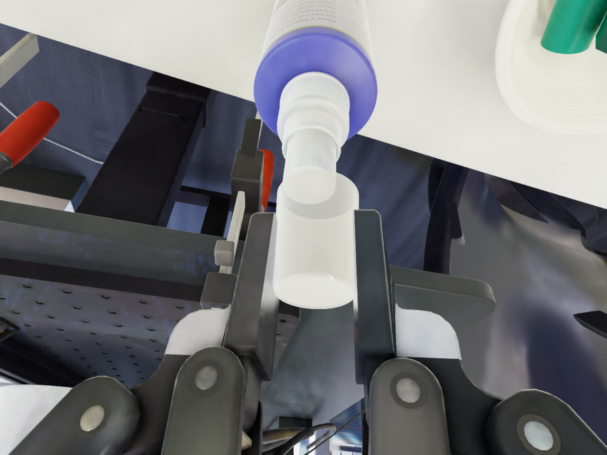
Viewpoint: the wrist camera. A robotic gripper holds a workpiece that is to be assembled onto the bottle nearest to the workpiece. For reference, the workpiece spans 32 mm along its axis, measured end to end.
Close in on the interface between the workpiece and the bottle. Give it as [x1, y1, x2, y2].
[220, 100, 460, 340]
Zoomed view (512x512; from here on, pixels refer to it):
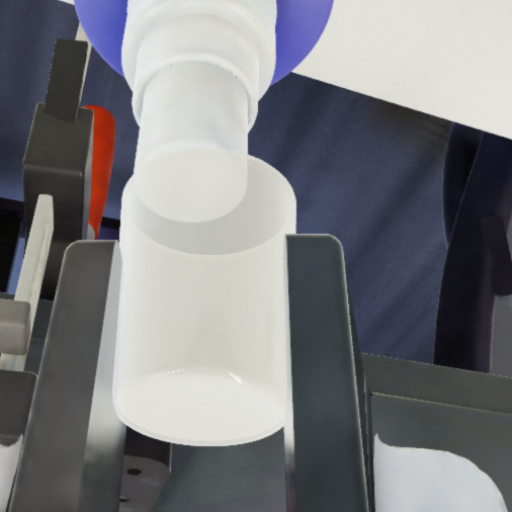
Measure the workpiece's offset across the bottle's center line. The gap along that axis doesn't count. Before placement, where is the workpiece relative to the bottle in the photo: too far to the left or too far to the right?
It's too far to the right.
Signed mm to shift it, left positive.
3 mm
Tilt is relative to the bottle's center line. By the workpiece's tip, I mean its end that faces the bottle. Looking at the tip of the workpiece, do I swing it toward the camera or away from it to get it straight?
Away
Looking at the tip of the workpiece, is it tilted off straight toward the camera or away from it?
Toward
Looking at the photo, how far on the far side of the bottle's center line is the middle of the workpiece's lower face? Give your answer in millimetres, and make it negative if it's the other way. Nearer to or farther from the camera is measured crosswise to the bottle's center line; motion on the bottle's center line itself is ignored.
-3
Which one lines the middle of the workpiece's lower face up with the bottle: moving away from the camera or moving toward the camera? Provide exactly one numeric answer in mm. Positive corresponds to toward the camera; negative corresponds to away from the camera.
-3
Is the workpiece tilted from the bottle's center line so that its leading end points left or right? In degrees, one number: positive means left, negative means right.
0.0
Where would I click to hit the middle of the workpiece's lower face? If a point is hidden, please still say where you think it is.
(208, 207)
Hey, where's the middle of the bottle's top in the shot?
(189, 186)
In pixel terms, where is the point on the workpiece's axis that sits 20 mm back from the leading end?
(204, 330)
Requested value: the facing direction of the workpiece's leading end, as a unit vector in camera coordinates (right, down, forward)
[0.05, -0.83, 0.56]
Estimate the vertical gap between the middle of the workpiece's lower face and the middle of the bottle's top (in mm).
7
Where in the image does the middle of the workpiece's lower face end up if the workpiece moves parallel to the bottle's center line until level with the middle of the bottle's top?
(209, 172)
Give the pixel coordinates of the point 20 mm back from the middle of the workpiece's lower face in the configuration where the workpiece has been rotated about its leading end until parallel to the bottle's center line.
(204, 323)
